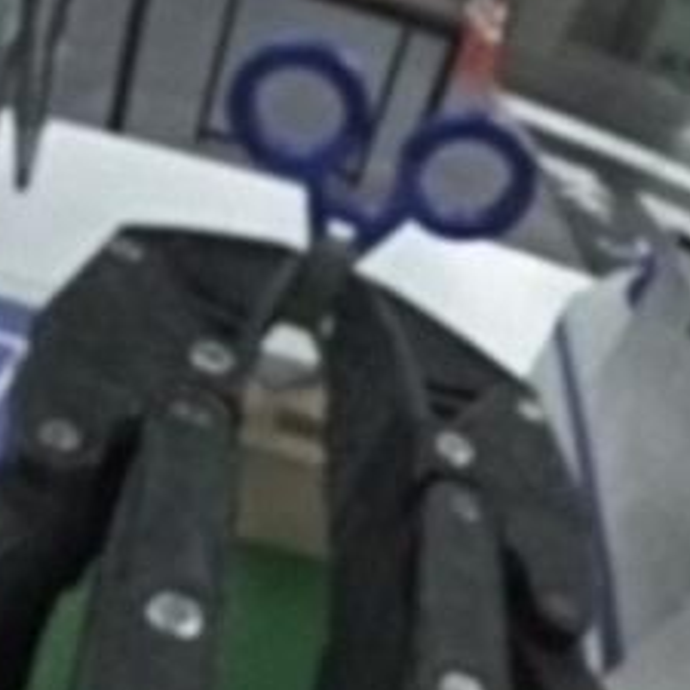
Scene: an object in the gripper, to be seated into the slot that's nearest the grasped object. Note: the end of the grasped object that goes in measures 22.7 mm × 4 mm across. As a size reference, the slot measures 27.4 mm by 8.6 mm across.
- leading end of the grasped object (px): [268, 385]
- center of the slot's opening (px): [330, 433]
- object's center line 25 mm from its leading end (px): [303, 311]
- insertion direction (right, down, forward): [-0.26, 0.81, 0.52]
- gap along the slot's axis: 3.7 mm
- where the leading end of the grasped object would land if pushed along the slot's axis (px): [264, 397]

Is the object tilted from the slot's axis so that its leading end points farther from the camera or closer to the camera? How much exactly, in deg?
4.4° farther

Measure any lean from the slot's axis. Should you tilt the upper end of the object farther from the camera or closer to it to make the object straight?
farther

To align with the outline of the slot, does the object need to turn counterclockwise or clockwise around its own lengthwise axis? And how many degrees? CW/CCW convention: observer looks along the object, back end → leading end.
1.0° counterclockwise

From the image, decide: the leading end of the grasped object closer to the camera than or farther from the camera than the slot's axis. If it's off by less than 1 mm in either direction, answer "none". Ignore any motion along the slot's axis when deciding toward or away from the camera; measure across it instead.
farther
